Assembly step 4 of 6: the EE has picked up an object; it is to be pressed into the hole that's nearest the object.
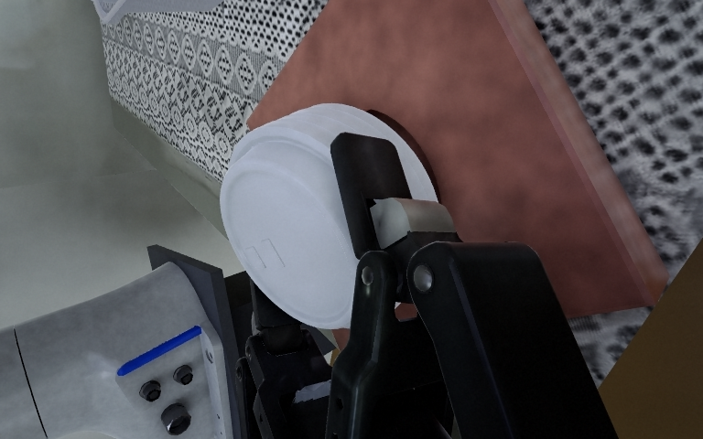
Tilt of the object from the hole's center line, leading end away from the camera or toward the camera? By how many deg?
Away, 3°
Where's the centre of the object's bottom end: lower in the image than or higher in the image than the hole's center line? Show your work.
Leading end at [349, 204], hole at [359, 207]
Gap along the axis ≈ 10.5 mm
Pushed straight in, it lands at [367, 199]
Its miss has a component of 6.3 px up in the image
Scale that way ≈ 2.28 px/mm
Offset = 6.3 / 2.28 = 2.8 mm
Final answer: Higher
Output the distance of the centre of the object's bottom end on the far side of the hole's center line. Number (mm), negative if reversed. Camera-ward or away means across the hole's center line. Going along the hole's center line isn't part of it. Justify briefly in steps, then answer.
Leading end at [349, 204], hole at [359, 207]
Gap along the axis ≈ 10.5 mm
Pushed straight in, it lands at [367, 199]
Its miss has a component of 9.7 px toward the camera
Scale that way ≈ 1.58 px/mm
Offset = 9.7 / 1.58 = 6.1 mm
Final answer: -6.1
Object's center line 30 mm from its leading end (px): [300, 240]
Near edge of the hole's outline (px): [438, 187]
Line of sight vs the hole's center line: 47°
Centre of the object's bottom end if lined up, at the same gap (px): [342, 212]
